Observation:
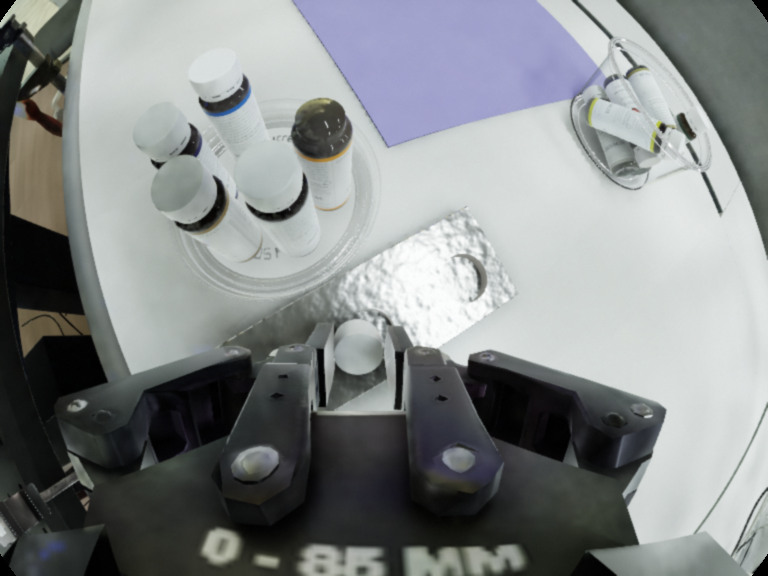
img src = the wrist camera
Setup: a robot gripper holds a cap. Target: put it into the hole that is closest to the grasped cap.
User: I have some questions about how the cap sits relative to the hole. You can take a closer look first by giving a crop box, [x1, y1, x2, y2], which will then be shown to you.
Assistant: [240, 260, 400, 420]
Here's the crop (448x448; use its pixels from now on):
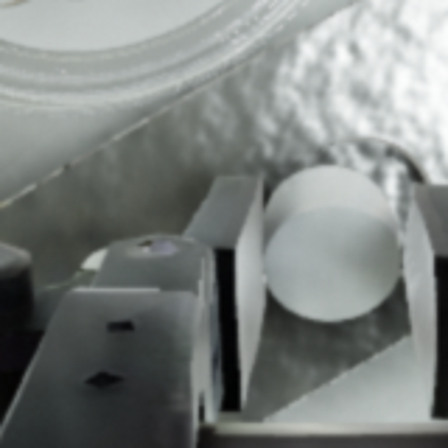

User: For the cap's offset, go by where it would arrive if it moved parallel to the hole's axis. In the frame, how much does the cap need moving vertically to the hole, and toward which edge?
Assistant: 1.5 mm, toward the top edge

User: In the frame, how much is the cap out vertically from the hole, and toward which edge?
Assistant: 1.5 mm, toward the bottom edge

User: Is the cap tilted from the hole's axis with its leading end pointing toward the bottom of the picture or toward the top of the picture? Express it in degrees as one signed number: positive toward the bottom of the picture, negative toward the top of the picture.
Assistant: -28

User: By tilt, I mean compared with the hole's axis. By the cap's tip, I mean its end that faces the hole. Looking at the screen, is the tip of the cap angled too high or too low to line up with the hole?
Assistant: Too high

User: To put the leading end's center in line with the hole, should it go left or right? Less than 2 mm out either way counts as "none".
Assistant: right

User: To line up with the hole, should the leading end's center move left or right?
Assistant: right

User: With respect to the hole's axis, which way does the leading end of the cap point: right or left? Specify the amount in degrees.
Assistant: left, 3 deg

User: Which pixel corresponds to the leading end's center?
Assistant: (326, 221)

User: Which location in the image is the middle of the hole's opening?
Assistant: (363, 211)

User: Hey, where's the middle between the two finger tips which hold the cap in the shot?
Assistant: (332, 240)

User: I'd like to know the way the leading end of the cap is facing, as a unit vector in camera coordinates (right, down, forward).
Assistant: [-0.14, -0.36, 0.92]

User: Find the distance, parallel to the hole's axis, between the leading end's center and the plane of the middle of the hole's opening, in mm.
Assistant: Hard to tell from nearly end-on: roughly 0 to 12 mm. A side view would help.

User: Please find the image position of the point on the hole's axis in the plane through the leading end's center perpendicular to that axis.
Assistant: (366, 212)

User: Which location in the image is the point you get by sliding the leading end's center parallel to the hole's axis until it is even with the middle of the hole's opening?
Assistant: (325, 220)
